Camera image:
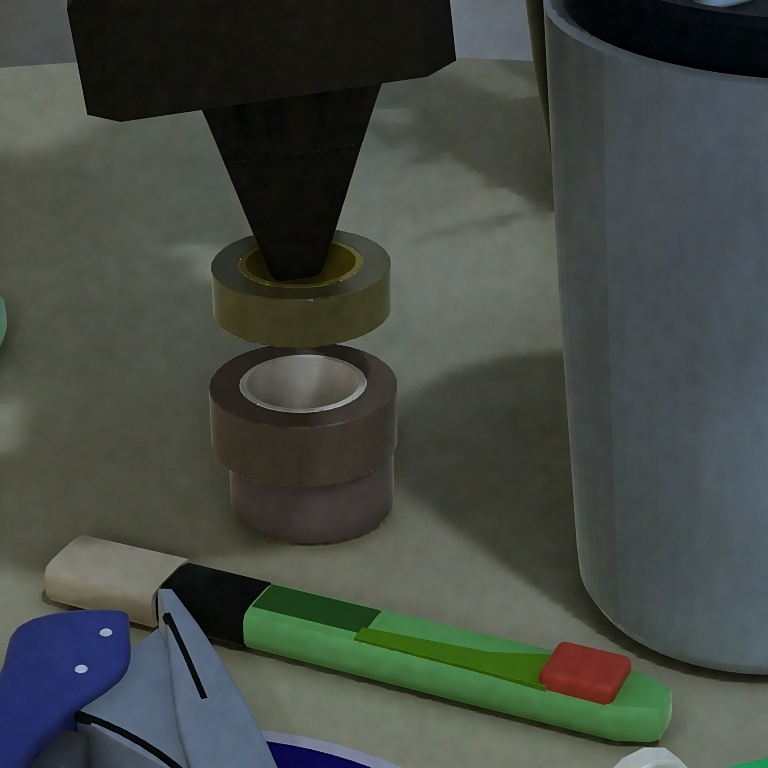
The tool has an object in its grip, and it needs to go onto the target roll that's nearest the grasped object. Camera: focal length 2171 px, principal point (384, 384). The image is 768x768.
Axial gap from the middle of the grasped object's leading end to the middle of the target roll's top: 19.3 mm
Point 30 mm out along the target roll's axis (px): (299, 256)
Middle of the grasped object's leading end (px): (302, 309)
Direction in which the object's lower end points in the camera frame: [0.02, 0.89, 0.45]
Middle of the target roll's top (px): (302, 382)
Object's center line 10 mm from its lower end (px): (301, 266)
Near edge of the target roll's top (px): (304, 427)

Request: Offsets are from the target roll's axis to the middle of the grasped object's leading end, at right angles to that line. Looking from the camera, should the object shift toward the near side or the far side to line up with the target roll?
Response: Far side

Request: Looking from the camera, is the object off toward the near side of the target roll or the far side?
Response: Near side
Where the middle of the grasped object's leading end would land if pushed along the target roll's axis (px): (304, 390)
